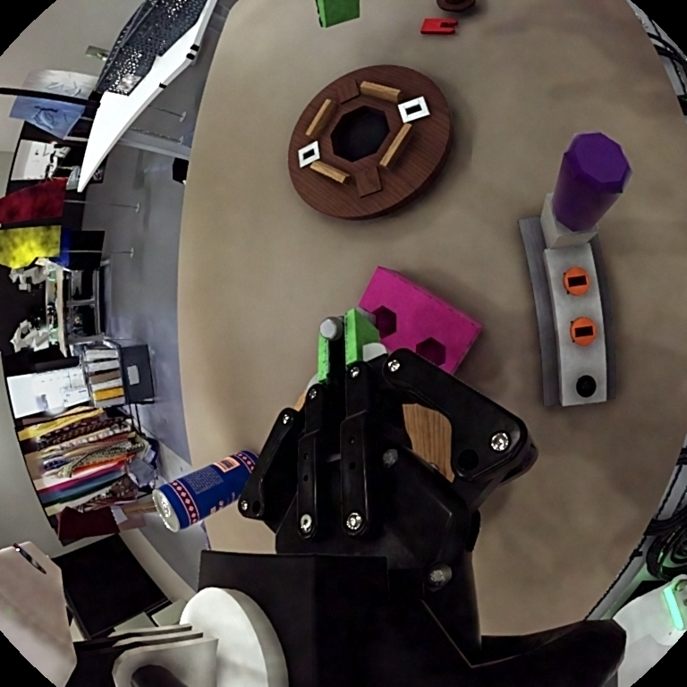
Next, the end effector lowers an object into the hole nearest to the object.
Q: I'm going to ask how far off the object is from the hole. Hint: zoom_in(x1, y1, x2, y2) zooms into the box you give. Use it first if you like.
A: zoom_in(310, 250, 440, 380)
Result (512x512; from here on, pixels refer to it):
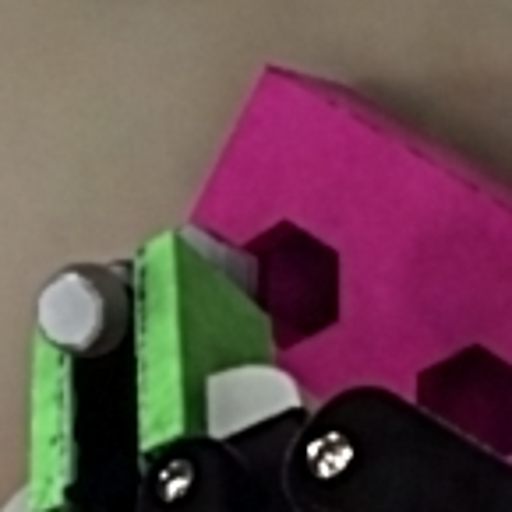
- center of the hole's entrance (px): (285, 284)
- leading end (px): (203, 293)
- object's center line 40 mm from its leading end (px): (67, 312)
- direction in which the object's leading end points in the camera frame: [0.46, -0.11, 0.88]
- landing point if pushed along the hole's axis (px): (284, 283)

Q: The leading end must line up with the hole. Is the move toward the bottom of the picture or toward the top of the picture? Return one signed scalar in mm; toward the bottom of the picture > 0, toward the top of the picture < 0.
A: +0.2

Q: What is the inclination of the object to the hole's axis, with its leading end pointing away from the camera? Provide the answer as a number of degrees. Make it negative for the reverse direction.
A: +3.9

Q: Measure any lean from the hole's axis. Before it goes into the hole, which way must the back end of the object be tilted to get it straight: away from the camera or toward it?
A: The back end must be tilted 3.9° away from the camera.
